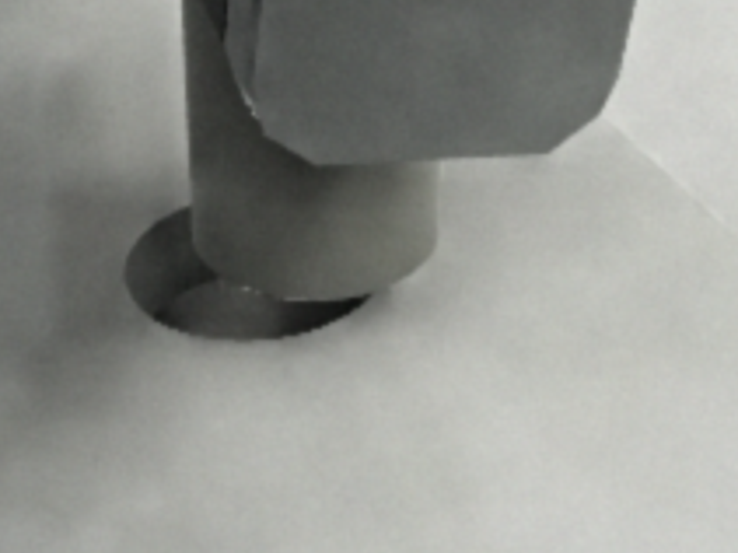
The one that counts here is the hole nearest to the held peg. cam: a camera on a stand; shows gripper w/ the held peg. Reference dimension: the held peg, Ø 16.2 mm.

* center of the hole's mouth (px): [256, 257]
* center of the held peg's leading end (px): [316, 231]
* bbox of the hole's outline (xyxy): [125, 190, 385, 337]
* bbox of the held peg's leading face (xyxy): [192, 168, 439, 306]
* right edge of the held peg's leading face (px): [438, 226]
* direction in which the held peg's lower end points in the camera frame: [-0.02, 0.93, 0.38]
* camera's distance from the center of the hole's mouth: 8.8 cm
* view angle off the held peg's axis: 57 degrees
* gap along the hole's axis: 2.7 mm
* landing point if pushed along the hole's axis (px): [317, 265]
